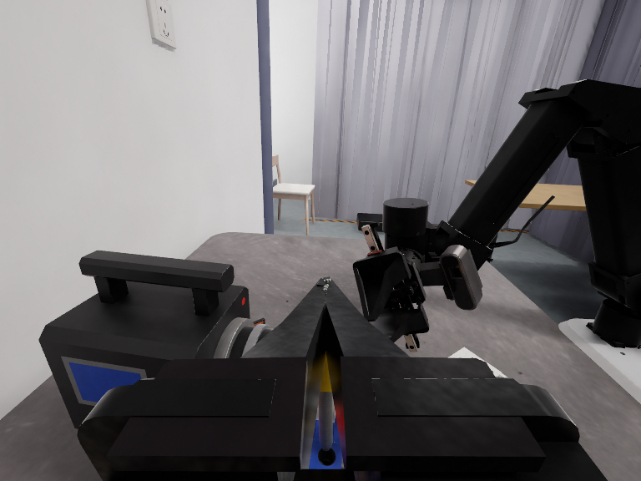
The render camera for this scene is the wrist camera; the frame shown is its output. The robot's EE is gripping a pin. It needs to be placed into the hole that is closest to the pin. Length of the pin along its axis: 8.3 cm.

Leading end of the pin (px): (326, 447)
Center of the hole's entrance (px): (326, 456)
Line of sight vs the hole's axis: 31°
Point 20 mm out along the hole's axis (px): (328, 430)
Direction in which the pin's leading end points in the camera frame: [0.02, 0.91, 0.41]
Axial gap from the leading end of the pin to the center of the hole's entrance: 1.2 mm
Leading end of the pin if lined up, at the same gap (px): (326, 454)
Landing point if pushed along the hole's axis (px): (326, 448)
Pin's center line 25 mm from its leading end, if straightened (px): (328, 414)
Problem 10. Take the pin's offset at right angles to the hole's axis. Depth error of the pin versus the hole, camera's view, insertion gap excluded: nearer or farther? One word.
farther
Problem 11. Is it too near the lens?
No
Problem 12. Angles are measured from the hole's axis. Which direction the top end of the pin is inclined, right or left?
It is inclined to the left.
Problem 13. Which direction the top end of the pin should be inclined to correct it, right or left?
It should be inclined to the right.
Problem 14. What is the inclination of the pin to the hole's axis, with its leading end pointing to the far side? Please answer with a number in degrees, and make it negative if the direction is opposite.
2
